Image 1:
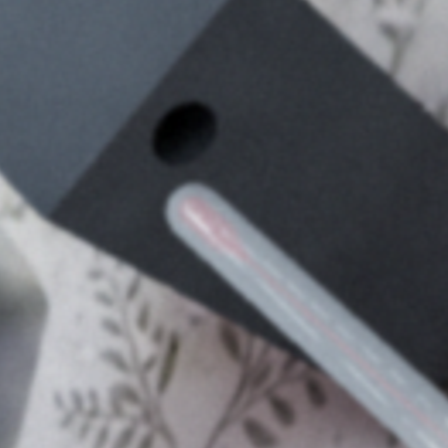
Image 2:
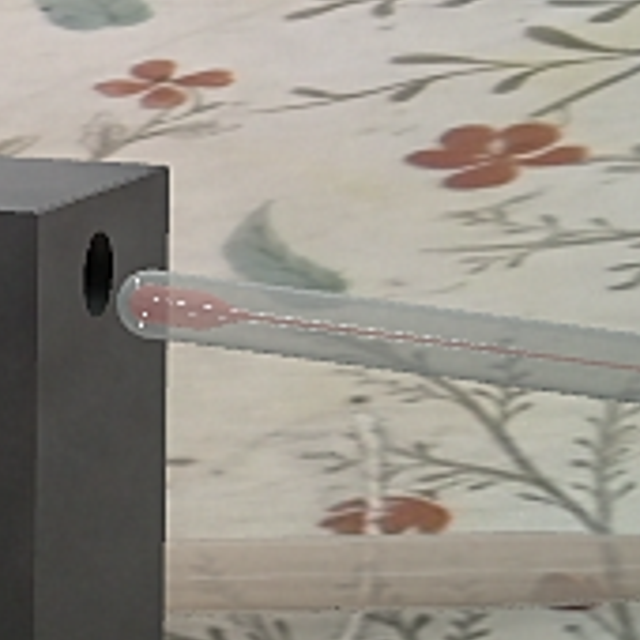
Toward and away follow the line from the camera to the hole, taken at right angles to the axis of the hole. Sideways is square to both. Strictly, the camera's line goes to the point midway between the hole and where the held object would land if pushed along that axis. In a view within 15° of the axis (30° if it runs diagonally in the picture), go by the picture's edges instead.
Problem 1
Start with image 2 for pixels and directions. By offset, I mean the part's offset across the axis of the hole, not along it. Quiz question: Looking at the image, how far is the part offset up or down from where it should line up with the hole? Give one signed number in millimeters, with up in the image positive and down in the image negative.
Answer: -1.9 mm
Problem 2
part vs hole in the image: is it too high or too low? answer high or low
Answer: low
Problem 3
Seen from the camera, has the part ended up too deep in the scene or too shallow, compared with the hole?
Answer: Too shallow
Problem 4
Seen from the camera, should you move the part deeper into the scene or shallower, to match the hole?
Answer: Deeper
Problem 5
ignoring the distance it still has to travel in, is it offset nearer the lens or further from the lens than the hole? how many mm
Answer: nearer the lens, 4.7 mm
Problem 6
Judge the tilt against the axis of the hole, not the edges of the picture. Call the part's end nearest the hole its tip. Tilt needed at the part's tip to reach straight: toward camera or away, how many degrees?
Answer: Away, 2°
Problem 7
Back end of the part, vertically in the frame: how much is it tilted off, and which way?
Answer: 4°, down
